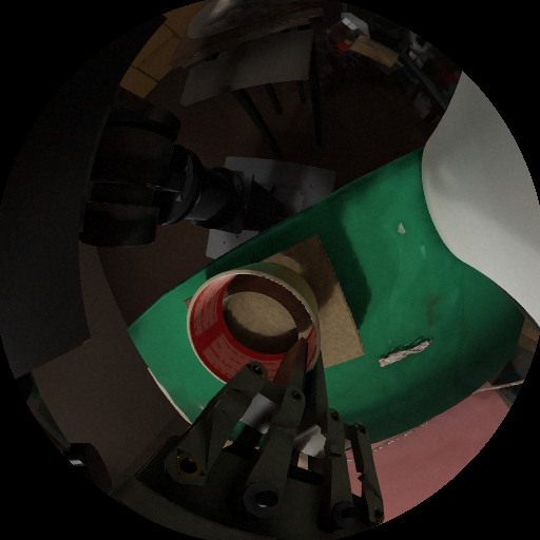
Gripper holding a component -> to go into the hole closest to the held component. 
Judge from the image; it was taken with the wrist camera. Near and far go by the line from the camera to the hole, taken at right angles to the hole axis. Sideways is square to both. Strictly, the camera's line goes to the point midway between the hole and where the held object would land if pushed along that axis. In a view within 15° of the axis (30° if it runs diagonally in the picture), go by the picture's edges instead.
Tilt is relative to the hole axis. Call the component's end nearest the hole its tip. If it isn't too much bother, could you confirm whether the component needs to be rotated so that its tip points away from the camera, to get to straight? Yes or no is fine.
No
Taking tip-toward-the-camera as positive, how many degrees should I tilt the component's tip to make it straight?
5 degrees
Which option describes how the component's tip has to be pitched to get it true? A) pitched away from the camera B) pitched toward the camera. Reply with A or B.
B
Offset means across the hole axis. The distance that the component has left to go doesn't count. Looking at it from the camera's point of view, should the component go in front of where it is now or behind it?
behind
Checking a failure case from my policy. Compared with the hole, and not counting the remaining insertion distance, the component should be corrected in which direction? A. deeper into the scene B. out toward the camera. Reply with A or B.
A
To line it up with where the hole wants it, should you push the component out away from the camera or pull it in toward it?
Push out
